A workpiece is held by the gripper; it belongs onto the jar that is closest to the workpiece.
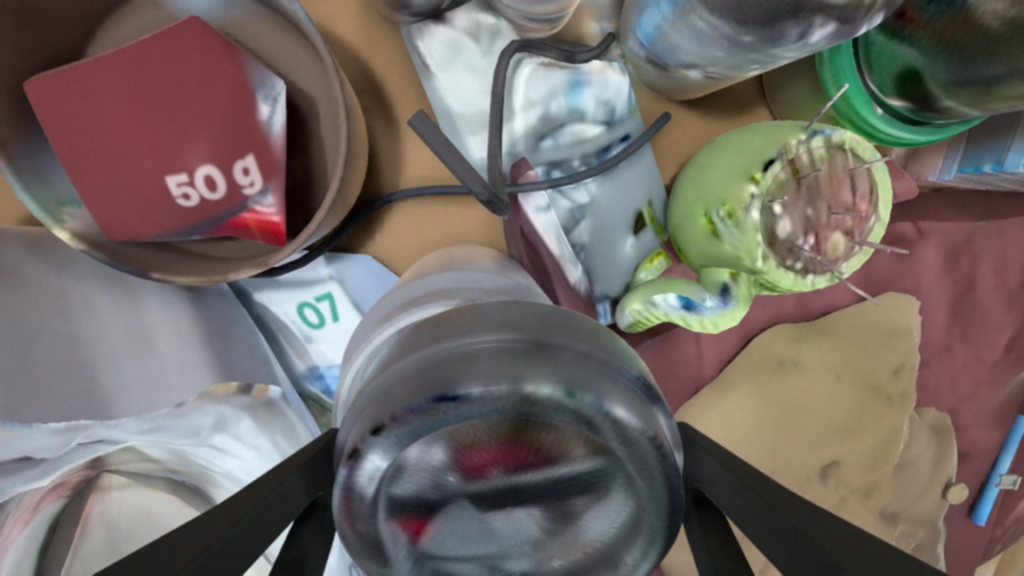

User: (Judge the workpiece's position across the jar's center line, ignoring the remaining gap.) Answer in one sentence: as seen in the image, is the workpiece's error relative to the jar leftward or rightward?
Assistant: Its error is rightward.

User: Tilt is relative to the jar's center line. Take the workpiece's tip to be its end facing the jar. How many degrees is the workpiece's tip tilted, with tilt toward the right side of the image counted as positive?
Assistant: 5°

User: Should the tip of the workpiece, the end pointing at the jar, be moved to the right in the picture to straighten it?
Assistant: No

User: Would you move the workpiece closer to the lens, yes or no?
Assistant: No

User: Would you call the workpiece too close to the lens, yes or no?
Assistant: Yes

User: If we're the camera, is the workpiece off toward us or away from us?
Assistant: toward us

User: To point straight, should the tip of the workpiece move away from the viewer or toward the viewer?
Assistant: away

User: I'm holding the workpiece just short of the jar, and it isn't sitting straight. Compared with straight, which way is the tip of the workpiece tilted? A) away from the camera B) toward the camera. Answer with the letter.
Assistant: B
